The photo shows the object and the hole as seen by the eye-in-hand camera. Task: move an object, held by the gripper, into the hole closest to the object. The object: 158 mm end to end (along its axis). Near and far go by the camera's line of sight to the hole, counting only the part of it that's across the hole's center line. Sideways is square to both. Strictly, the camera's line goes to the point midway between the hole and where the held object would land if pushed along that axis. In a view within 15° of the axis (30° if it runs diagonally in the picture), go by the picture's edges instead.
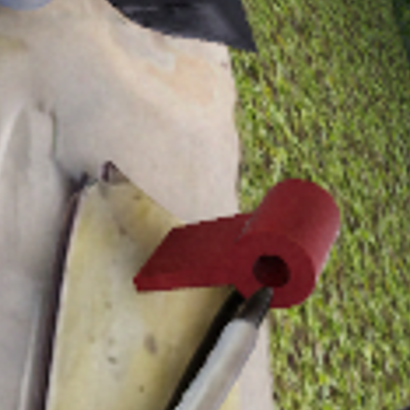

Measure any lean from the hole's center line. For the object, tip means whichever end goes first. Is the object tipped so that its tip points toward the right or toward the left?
Its tip points toward the right.

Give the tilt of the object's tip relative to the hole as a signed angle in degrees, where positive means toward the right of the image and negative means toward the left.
+2°

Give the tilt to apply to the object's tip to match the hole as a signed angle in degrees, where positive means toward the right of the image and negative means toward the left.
-2°

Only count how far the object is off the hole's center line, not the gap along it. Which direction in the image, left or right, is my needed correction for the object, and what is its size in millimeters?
Left, 1.8 mm

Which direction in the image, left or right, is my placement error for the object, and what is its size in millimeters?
Right, 1.8 mm
